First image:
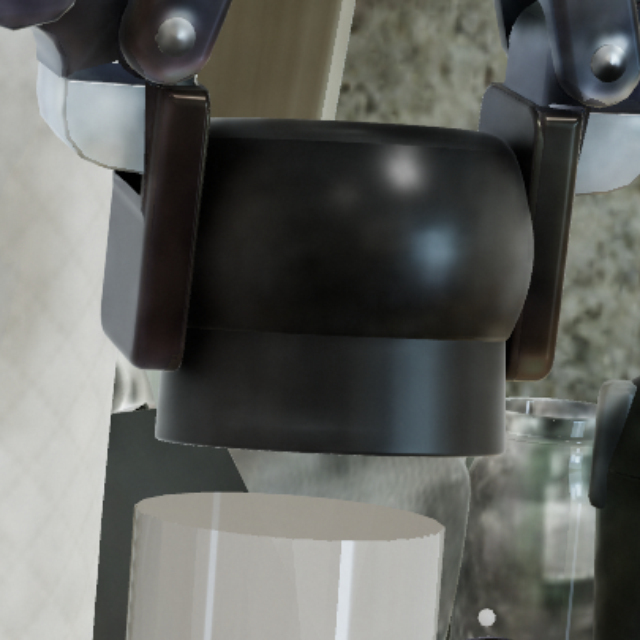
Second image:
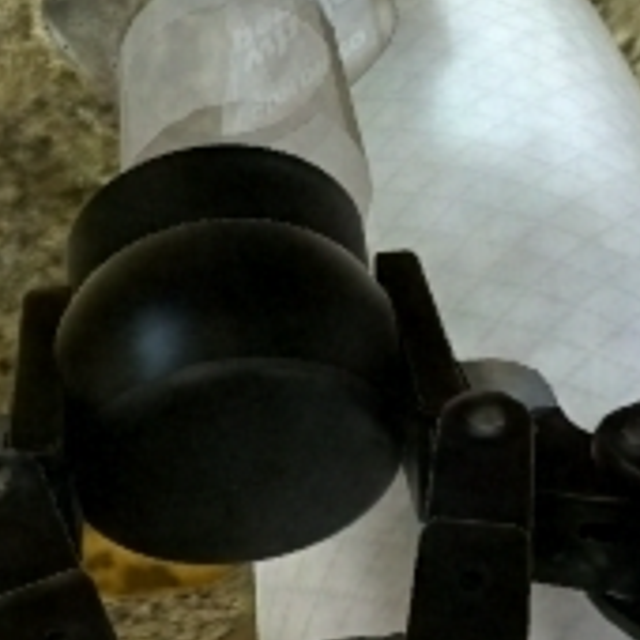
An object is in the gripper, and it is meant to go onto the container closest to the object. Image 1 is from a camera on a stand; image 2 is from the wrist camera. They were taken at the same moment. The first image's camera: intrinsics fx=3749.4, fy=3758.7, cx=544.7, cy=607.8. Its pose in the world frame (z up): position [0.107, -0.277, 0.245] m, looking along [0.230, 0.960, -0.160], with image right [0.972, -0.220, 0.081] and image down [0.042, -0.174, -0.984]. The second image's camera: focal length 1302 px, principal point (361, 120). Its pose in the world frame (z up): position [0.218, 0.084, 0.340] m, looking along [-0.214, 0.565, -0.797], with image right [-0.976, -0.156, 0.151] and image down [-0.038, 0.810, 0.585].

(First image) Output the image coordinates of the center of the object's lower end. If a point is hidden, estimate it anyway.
(330, 446)
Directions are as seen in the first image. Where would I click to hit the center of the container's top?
(290, 515)
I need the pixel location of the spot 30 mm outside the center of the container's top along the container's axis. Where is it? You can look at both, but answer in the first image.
(306, 294)
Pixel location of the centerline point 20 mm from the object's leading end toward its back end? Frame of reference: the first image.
(336, 298)
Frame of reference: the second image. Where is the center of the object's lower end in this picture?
(217, 254)
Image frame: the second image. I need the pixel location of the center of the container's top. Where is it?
(247, 202)
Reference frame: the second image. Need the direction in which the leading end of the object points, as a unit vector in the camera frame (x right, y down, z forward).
[-0.16, -0.65, 0.75]
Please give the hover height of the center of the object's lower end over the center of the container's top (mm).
9
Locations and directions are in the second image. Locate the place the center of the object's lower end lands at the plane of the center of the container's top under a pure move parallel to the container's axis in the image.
(213, 216)
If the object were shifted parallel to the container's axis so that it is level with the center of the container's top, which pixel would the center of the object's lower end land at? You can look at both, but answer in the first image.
(325, 514)
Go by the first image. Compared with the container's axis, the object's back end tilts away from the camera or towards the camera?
Away
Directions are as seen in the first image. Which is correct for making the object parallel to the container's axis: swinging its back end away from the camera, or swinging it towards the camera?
Towards
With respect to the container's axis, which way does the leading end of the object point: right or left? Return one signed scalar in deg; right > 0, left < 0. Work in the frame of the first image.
2
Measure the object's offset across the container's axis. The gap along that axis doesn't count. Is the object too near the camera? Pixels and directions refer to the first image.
No
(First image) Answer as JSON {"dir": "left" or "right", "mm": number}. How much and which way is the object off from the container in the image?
{"dir": "right", "mm": 5}
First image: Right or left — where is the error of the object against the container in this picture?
Right
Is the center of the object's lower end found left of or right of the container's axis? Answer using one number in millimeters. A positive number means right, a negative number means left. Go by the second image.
-6
